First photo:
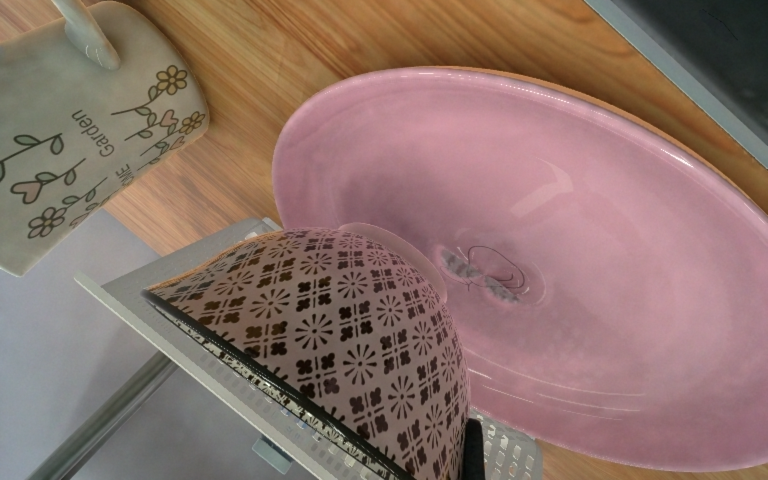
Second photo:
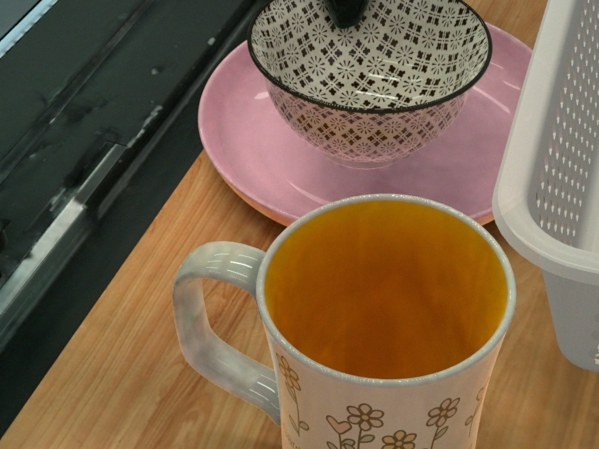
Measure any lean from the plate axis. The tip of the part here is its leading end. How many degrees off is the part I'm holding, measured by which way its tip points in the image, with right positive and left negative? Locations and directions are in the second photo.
-3°
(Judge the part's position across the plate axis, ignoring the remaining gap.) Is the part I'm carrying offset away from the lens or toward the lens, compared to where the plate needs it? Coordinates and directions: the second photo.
It's offset toward the lens.
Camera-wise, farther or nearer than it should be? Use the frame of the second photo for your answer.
Nearer
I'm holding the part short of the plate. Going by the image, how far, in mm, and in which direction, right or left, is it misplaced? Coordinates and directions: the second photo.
9.2 mm, left
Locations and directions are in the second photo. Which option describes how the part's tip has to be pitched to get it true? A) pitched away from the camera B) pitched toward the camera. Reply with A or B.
A
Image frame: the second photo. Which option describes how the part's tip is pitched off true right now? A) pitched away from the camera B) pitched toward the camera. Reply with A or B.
B
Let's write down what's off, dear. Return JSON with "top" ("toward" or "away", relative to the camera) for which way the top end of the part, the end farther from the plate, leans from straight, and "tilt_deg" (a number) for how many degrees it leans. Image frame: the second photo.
{"top": "away", "tilt_deg": 2}
